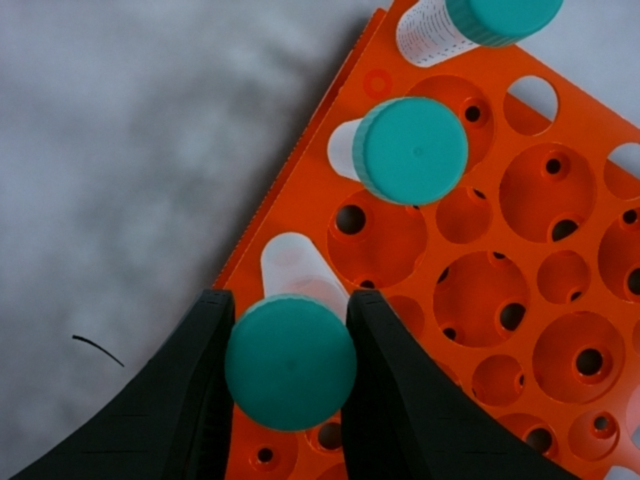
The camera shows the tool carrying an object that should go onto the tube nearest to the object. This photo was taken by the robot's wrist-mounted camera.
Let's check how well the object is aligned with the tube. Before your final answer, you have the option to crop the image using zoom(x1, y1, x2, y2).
zoom(140, 210, 400, 470)
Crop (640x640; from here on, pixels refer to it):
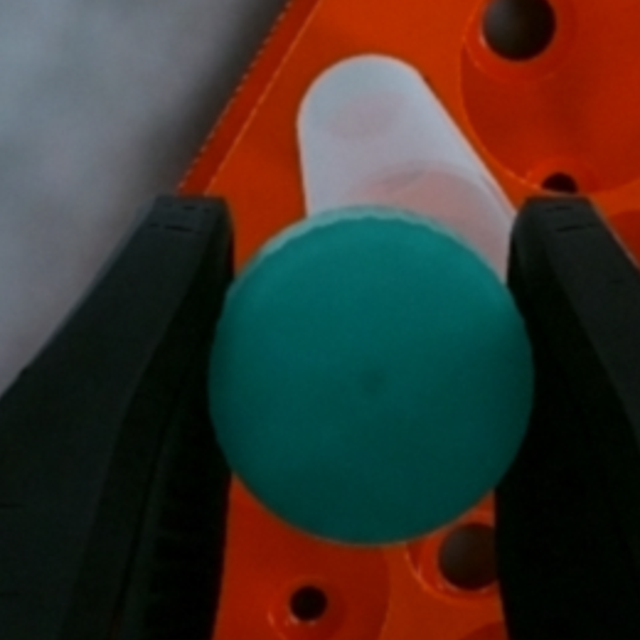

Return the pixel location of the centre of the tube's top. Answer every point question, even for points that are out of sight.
(422, 266)

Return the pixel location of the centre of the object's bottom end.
(367, 362)

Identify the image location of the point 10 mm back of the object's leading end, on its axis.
(372, 381)

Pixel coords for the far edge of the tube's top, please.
(451, 366)

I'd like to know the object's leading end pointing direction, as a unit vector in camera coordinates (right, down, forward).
[-0.08, 0.05, 1.00]

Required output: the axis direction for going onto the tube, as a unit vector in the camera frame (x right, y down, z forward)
[-0.11, -0.14, 0.98]

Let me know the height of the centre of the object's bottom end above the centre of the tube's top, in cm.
1.63 cm

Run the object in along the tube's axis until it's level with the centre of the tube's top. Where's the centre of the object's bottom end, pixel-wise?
(353, 296)

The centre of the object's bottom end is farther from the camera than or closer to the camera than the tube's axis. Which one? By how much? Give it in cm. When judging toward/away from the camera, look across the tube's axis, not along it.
farther, 0.07 cm

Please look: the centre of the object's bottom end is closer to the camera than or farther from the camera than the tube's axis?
farther

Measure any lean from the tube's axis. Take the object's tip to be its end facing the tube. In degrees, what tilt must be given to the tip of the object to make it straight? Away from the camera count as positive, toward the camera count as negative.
-11°
